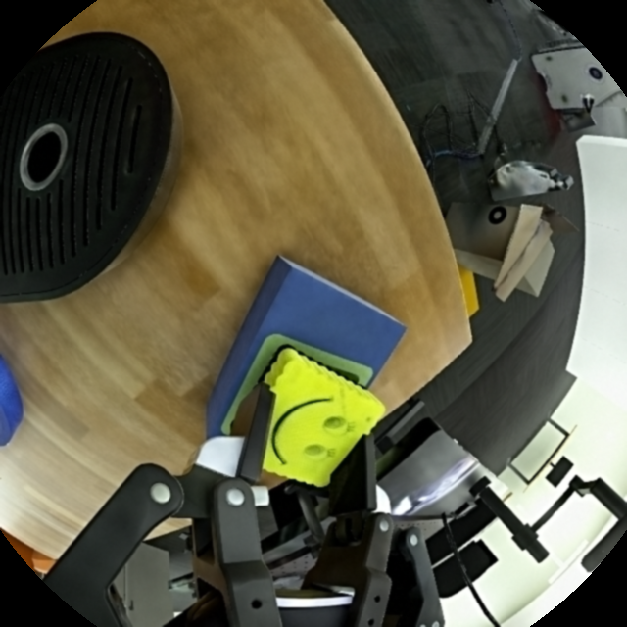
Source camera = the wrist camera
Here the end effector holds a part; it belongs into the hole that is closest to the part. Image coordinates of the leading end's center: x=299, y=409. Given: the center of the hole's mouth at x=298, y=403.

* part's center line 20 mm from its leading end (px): x=310, y=433
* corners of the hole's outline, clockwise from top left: x=276, y=347, x=362, y=376, x=315, y=442, x=233, y=428
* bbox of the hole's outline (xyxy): [233, 347, 362, 442]
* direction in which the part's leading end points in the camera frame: [-0.26, -0.16, 0.95]
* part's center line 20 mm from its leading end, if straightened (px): x=312, y=440
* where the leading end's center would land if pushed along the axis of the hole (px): x=294, y=397

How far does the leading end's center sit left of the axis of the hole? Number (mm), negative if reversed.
0.6

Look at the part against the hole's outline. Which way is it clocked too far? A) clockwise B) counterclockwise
A

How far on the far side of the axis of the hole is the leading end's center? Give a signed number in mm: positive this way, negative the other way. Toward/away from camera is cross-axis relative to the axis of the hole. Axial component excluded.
-5.0

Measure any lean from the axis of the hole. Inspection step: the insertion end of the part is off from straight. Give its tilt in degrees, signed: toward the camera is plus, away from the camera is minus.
-13°
